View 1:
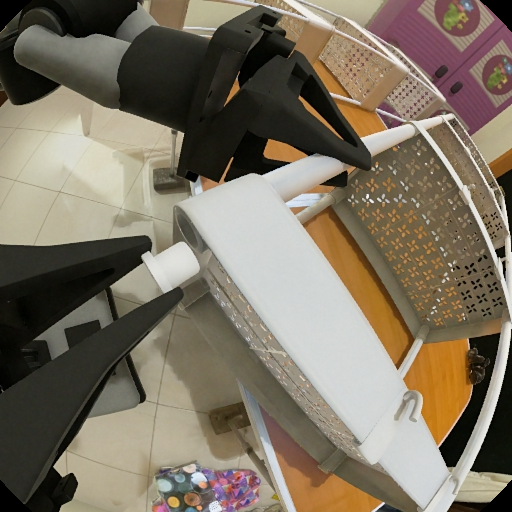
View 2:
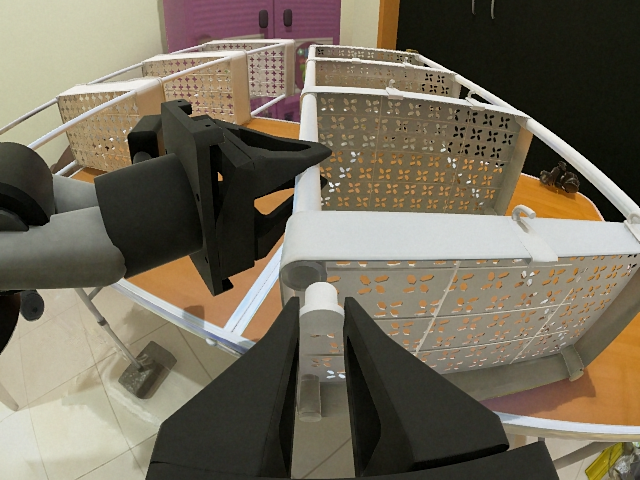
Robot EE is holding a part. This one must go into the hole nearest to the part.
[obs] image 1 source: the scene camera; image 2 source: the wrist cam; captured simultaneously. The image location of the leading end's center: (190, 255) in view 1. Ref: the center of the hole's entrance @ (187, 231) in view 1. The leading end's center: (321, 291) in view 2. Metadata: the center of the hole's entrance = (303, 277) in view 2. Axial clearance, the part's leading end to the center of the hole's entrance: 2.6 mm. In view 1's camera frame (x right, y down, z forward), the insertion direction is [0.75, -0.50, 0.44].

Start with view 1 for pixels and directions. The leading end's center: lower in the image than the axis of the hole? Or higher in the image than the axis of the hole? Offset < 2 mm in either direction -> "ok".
Lower

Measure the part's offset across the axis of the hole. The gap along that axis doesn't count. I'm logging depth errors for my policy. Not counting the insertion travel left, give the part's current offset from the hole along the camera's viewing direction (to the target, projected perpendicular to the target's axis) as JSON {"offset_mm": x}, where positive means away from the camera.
{"offset_mm": 3.3}

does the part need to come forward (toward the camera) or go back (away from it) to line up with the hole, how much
forward, 3.3 mm
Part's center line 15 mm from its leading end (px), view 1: (155, 277)
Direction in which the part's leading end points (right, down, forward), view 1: [0.75, -0.50, 0.42]
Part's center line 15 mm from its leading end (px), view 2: (321, 321)
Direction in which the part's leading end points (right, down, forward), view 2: [-0.01, -0.67, 0.75]
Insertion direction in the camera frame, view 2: [-0.02, -0.66, 0.75]
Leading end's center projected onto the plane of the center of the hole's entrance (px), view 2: (320, 286)
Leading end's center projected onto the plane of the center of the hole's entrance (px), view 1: (196, 252)

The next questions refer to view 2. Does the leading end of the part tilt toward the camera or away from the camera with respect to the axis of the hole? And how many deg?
Toward, 0.7 deg
